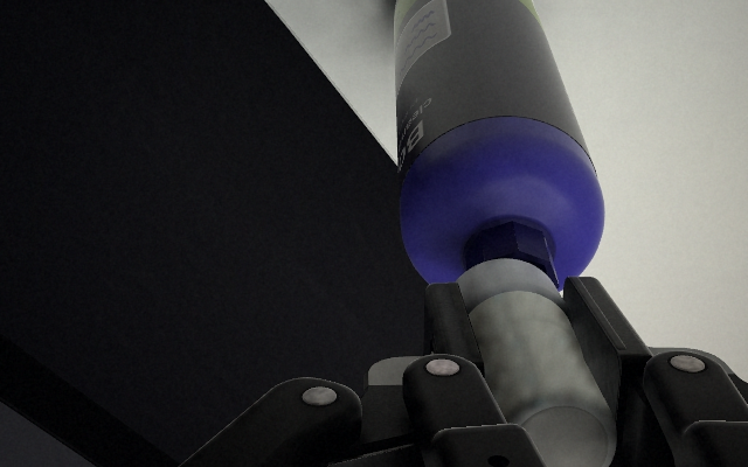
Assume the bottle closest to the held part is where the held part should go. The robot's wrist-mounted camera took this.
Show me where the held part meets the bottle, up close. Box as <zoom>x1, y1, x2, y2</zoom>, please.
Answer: <zoom>260, 87, 640, 467</zoom>
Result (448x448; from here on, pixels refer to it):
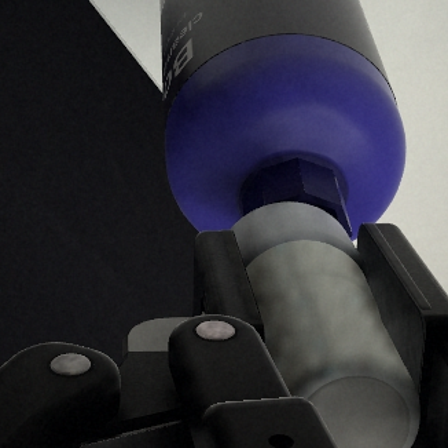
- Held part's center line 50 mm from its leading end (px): (350, 421)

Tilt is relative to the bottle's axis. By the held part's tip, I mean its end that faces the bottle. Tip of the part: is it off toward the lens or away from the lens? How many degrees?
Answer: Away from the lens, 18°

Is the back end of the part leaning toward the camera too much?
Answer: Yes
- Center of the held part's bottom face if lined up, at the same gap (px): (306, 272)
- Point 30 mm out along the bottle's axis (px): (322, 353)

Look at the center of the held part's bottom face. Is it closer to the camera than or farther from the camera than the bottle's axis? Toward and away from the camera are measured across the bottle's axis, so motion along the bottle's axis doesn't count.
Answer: Closer

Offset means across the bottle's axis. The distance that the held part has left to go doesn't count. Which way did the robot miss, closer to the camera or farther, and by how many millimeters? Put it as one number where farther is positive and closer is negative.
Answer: -2 mm
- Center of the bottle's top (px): (299, 234)

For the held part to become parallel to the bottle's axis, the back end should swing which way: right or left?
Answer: Left

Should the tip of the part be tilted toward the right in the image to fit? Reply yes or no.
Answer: yes
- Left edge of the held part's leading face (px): (215, 281)
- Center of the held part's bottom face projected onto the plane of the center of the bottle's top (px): (277, 228)
